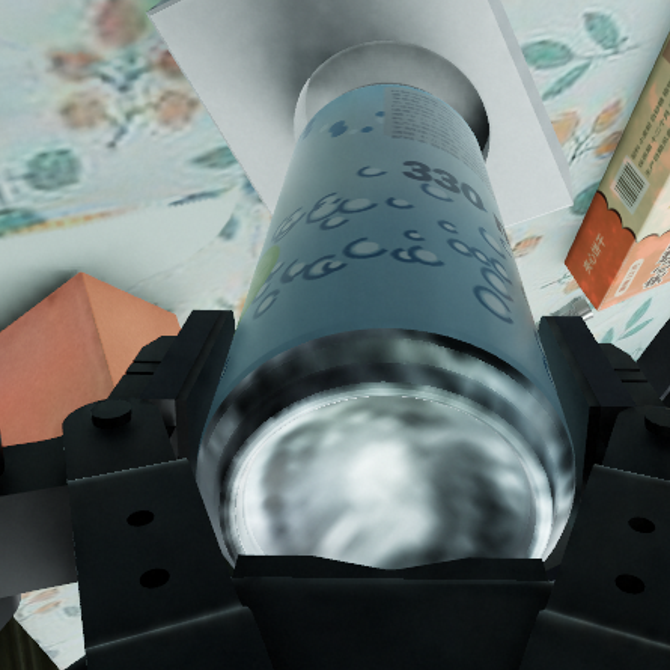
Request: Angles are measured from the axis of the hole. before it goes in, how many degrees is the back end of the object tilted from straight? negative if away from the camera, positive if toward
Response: +9°

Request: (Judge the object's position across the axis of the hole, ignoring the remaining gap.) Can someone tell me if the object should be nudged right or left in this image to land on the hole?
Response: It should be nudged left.

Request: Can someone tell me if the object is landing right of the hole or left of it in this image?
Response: It's landing right of it.

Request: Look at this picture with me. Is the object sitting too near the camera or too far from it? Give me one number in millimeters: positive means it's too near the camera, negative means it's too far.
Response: -3 mm

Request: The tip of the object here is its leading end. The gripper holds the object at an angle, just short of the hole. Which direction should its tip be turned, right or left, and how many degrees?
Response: Right, 5 degrees
